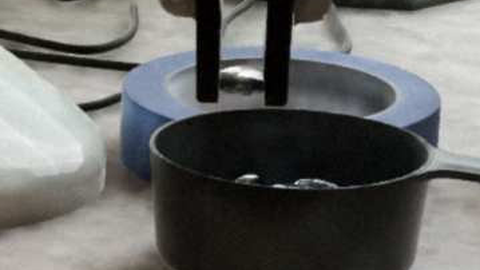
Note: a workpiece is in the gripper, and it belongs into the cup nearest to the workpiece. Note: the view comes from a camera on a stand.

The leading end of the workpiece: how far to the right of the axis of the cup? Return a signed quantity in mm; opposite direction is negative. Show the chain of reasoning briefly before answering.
Bottom at (243, 93), cup at (292, 147)
Gap along the axis ≈ 19.8 mm
Pushed straight in, it lands at (240, 155)
Its miss has a component of 51.4 px to the left
Scale that way ≈ 3.28 px/mm
Offset = 51.4 / 3.28 = 15.7 mm
So: -15.7

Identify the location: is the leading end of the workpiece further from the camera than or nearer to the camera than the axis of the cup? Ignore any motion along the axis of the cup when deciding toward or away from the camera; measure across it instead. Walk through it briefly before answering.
Bottom at (243, 93), cup at (292, 147)
Gap along the axis ≈ 19.8 mm
Pushed straight in, it lands at (240, 155)
Its miss has a component of 11.0 px nearer to the camera
Scale that way ≈ 0.95 px/mm
Offset = 11.0 / 0.95 = 11.6 mm
So: nearer

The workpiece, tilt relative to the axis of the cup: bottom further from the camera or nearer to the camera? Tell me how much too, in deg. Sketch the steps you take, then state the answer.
Bottom at (243, 93)
10 mm back along its center line: (244, 61)
If it were straight, that would be at (245, 61)
The difference has a component of 0.0 px nearer to the camera
At about 0.89 px/mm, that's 0.0 / 0.89 = 0.0 mm
Its rear end leans asin(0.0 / 10) = 0° that way
So: 0°

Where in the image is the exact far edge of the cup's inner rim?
(293, 109)

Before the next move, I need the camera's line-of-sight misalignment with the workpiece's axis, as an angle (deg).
74°

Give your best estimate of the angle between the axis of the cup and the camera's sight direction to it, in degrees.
73°

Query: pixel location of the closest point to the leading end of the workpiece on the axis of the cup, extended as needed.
(295, 85)

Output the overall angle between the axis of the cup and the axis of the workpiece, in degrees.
1°
